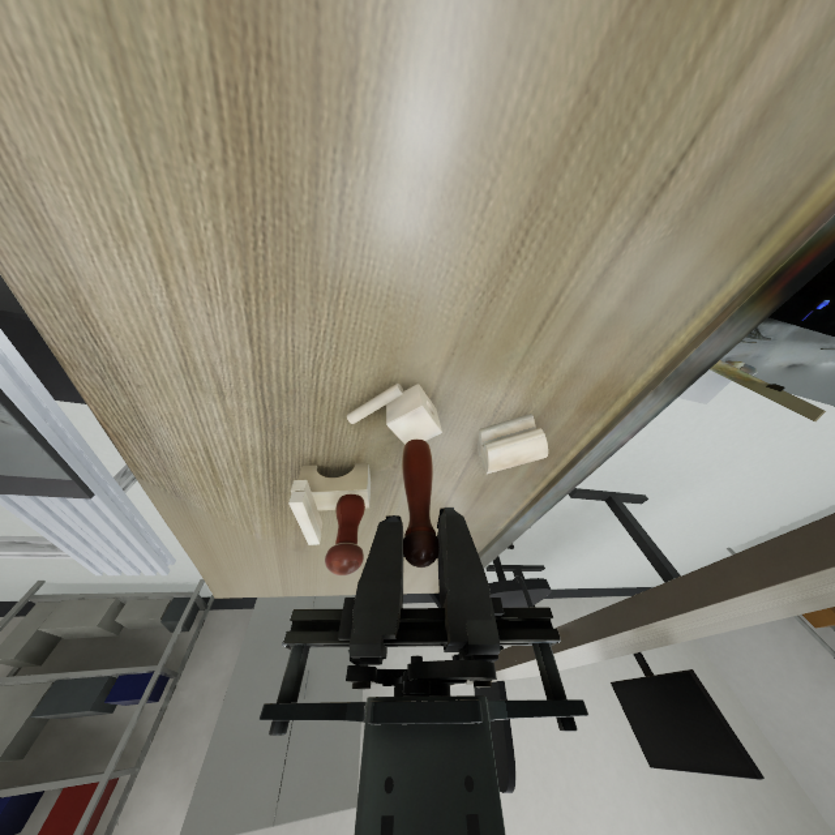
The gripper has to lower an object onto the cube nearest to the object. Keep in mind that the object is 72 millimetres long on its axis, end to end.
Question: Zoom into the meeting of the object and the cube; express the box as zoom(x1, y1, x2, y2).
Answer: zoom(310, 370, 510, 570)
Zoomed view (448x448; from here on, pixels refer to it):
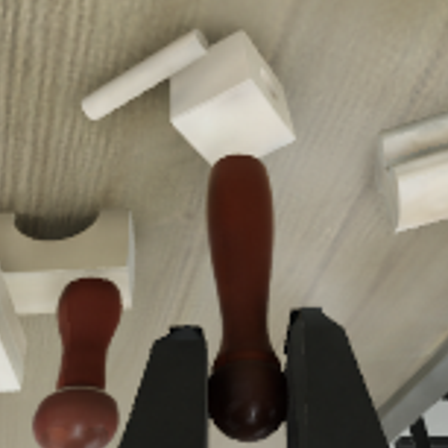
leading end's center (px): (238, 172)
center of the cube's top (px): (235, 132)
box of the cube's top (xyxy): [169, 80, 297, 177]
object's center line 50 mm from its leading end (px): (245, 335)
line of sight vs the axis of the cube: 43°
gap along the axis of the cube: 14 mm
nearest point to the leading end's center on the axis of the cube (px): (239, 165)
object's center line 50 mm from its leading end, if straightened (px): (258, 332)
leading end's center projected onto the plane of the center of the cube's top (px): (234, 139)
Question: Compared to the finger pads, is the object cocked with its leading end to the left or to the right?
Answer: left
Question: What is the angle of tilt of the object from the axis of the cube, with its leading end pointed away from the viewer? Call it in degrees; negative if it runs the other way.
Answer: -1
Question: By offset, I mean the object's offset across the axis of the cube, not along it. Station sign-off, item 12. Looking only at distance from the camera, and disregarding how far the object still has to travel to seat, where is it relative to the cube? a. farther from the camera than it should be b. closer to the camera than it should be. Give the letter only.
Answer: a
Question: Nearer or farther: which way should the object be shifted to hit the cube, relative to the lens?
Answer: Nearer
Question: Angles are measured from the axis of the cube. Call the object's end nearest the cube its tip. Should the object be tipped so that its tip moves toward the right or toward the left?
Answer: Its tip should move toward the left.
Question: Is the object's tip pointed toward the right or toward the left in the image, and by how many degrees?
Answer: Toward the right, 3°
